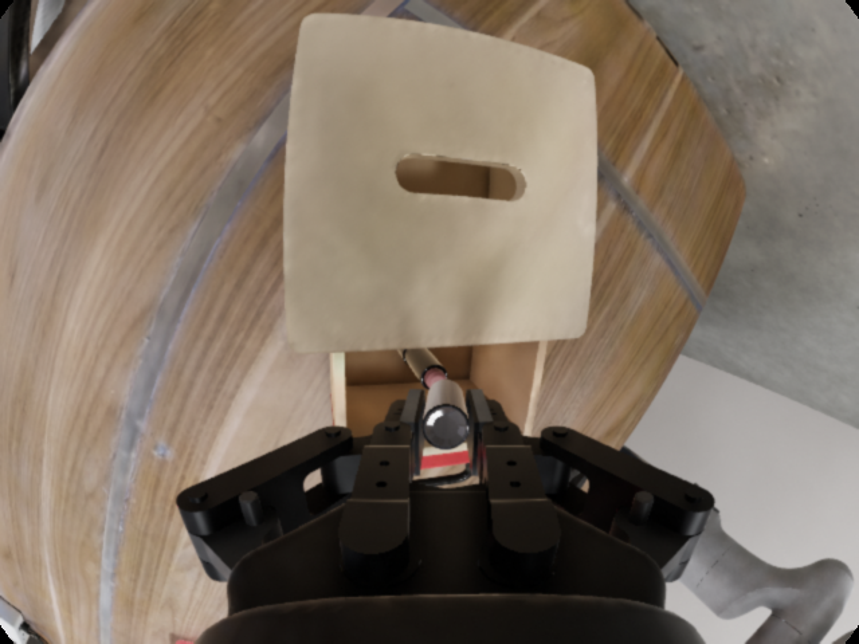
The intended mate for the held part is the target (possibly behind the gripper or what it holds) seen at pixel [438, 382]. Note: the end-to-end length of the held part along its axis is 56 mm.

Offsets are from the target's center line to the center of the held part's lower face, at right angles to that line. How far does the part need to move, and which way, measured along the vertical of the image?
2.9 mm toward the top
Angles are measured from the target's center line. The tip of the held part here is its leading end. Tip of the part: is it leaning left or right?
Right.
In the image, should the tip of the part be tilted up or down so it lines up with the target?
up
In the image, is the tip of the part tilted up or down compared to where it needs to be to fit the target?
down
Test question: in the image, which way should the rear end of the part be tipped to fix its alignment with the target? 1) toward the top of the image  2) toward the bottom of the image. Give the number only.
2
